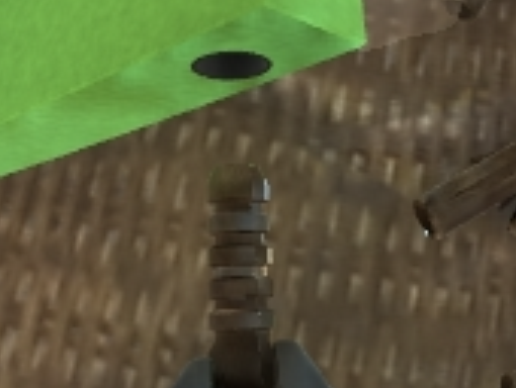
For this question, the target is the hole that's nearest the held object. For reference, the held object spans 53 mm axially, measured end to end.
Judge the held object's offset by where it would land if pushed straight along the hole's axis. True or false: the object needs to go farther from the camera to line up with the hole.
False

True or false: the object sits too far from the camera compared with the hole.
True

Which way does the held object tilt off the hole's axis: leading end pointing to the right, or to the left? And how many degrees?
0°

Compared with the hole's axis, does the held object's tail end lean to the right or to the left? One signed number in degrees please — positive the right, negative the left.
0

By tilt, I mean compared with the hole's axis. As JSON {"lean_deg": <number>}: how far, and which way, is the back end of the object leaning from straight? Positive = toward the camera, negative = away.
{"lean_deg": -4}

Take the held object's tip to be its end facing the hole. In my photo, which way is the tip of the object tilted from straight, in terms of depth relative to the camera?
Toward the camera
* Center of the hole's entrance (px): (231, 66)
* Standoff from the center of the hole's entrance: 12.4 mm
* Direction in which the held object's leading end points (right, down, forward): [-0.04, -0.92, 0.39]
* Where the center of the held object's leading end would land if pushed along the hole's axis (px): (234, 87)
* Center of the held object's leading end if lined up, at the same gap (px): (233, 151)
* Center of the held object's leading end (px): (236, 166)
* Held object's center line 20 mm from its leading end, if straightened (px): (240, 303)
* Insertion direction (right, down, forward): [-0.03, -0.90, 0.44]
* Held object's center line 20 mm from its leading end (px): (241, 303)
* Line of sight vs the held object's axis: 79°
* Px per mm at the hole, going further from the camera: 2.6
